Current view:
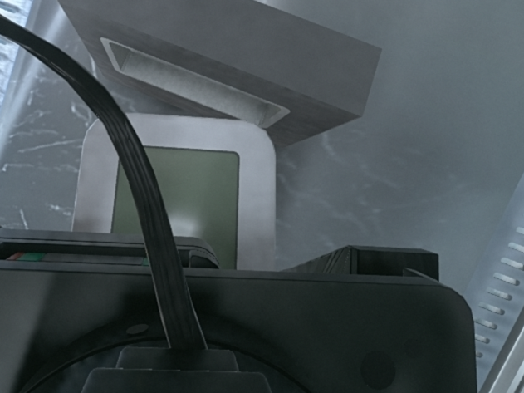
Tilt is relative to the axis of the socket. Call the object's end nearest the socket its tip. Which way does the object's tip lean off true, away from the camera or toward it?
Away
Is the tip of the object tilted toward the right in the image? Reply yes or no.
no
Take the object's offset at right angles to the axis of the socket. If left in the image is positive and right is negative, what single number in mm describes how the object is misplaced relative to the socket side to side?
-2 mm
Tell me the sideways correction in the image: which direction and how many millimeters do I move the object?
Left, 2 mm
